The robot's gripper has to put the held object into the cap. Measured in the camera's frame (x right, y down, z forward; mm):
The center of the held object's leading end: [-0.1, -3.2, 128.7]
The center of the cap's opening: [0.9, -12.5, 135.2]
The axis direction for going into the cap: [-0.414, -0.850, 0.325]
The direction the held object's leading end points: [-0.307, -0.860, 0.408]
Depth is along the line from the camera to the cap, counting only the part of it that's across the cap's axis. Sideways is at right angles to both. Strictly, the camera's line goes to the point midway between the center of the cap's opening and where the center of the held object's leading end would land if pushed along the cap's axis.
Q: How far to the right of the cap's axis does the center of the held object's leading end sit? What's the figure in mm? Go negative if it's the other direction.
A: -4.9

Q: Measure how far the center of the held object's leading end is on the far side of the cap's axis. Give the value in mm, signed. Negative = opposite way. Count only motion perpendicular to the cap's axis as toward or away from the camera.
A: -3.8

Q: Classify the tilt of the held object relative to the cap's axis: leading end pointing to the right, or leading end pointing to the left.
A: right

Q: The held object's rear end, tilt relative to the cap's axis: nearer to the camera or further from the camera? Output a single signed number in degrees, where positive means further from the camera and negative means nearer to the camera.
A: -5
